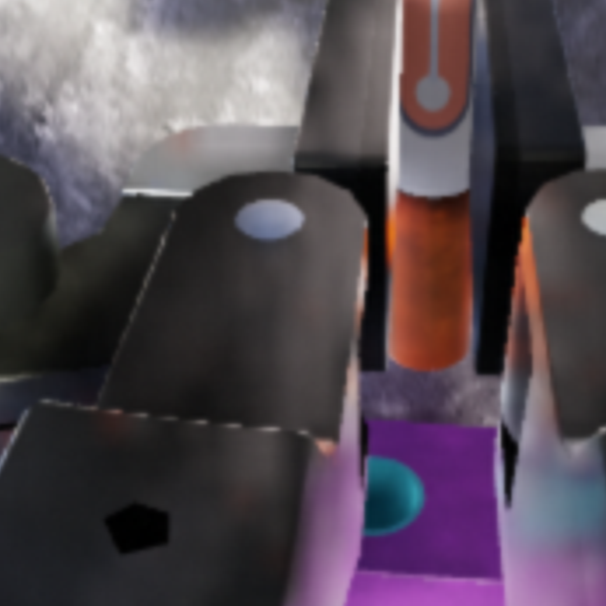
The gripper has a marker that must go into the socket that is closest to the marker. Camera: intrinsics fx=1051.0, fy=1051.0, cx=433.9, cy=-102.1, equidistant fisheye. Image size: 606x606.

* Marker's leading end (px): [426, 344]
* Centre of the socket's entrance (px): [372, 495]
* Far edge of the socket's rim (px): [372, 461]
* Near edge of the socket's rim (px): [372, 530]
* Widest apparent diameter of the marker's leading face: 87 px
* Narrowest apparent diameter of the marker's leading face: 55 px
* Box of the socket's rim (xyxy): [327, 461, 417, 530]
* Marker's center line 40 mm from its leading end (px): [436, 33]
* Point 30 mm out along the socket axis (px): [364, 335]
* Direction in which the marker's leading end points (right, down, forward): [-0.03, 0.96, 0.28]
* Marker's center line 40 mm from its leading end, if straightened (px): [428, 46]
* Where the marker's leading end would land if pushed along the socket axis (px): [426, 472]
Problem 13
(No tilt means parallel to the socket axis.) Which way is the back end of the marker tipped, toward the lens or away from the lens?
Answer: Away from the lens
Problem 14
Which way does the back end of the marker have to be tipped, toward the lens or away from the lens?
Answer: Toward the lens
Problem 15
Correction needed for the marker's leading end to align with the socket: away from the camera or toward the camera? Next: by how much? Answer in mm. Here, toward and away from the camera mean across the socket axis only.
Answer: Toward, 3.7 mm
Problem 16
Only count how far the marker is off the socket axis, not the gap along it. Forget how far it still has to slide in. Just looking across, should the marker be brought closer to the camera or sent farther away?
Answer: closer
